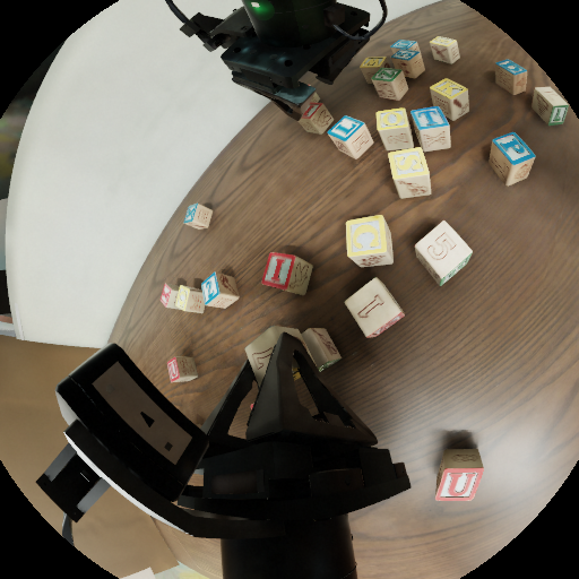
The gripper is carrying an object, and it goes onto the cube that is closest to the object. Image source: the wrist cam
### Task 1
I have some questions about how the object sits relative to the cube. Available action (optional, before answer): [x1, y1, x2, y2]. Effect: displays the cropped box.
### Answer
[230, 290, 350, 410]
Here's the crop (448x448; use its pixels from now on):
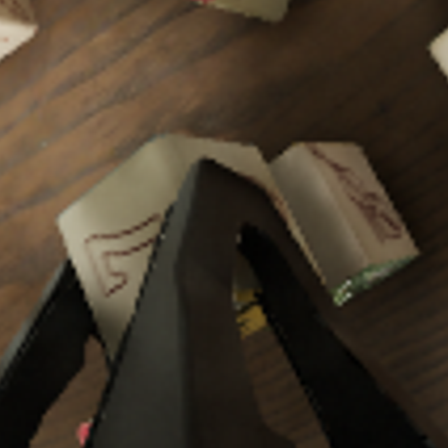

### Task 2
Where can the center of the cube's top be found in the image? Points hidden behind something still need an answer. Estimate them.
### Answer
[277, 239]

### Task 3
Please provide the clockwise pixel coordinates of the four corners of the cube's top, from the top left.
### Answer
[196, 210], [296, 141], [367, 270], [257, 333]

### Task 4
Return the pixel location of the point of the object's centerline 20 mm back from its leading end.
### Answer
[171, 253]

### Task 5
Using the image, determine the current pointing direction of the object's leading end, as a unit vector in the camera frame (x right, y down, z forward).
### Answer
[0.60, 0.22, 0.77]

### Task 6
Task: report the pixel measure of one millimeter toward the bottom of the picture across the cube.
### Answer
4.8

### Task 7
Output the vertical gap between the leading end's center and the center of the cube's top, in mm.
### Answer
12

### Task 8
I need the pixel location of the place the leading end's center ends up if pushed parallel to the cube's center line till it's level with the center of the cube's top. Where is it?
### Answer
[269, 248]

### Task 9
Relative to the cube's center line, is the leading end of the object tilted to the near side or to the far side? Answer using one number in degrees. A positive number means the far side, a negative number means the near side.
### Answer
-3

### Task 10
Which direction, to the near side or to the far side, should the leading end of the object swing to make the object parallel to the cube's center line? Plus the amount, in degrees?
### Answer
3° to the far side

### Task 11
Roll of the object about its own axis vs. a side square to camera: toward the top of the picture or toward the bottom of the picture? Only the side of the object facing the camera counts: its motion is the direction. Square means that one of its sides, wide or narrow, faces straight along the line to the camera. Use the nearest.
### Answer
Up

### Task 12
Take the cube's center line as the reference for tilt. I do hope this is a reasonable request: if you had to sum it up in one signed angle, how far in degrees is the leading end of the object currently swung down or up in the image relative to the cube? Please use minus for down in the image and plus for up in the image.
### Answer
-4°

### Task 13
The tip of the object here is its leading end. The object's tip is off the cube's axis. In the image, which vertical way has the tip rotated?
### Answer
Down

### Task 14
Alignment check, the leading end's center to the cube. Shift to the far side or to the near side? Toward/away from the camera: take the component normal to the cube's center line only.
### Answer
Near side

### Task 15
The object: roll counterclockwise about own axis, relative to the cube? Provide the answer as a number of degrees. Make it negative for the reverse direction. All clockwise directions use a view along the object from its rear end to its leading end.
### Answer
2

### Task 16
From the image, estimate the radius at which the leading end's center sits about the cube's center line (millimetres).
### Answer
3
